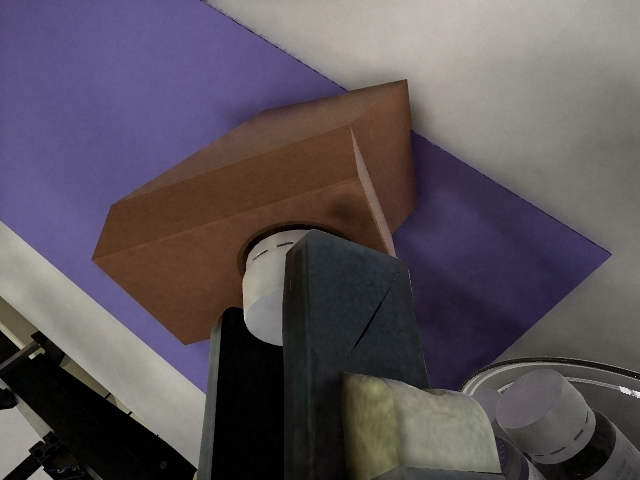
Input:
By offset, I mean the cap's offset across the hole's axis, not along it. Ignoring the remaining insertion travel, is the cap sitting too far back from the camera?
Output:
No.

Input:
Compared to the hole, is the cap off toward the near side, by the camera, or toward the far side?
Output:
Toward the near side, 1.6 mm.

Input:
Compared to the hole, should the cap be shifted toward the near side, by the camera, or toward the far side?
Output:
Toward the far side, 1.6 mm.

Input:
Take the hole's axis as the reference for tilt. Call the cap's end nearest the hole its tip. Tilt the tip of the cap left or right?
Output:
Right

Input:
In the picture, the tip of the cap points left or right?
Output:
left

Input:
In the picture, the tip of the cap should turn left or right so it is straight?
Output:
right

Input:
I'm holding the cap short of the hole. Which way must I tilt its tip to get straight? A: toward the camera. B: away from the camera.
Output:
B
